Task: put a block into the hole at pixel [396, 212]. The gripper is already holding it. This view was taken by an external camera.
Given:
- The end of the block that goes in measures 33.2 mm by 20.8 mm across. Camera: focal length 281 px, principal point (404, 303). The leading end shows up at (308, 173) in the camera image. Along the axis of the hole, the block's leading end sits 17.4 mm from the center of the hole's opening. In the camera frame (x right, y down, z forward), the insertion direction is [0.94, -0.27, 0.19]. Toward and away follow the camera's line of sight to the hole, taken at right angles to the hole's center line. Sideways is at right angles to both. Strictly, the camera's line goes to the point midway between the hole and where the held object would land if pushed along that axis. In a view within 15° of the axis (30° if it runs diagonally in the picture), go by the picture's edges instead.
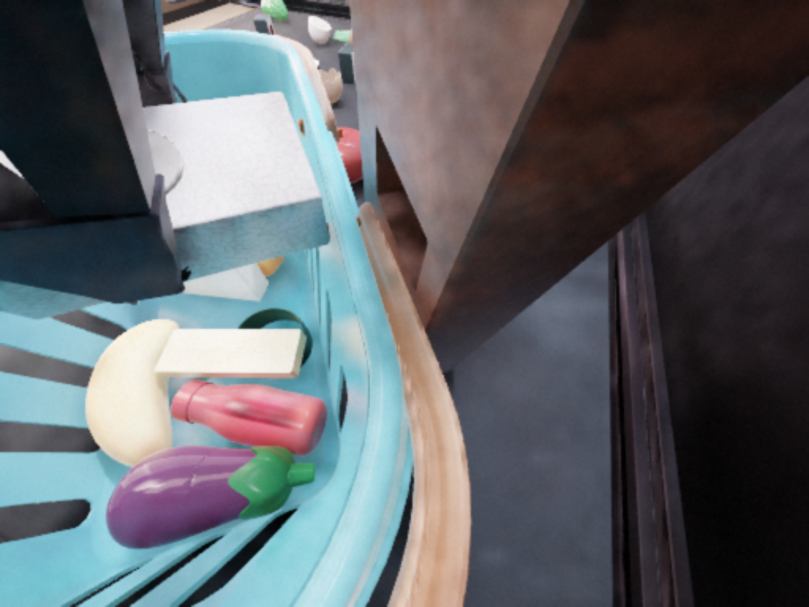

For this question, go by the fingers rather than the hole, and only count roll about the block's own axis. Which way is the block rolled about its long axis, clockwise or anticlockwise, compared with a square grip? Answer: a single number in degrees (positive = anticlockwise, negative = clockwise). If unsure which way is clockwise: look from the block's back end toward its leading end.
-17
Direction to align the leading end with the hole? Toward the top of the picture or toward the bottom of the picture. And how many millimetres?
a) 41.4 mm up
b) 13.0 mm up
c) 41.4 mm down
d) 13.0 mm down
d
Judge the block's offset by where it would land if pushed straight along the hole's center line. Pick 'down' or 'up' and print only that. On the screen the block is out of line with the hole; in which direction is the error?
up
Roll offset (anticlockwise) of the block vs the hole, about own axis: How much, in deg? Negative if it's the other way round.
-7
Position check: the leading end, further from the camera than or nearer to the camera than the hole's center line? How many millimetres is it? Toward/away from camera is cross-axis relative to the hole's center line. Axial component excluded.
further, 18.7 mm
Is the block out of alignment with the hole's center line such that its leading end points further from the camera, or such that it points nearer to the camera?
further
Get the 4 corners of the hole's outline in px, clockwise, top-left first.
(375, 122), (428, 241), (415, 292), (376, 194)
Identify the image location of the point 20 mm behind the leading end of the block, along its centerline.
(228, 188)
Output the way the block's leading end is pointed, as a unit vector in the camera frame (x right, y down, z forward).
[0.92, -0.31, 0.25]
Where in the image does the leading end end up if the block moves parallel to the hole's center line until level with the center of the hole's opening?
(370, 162)
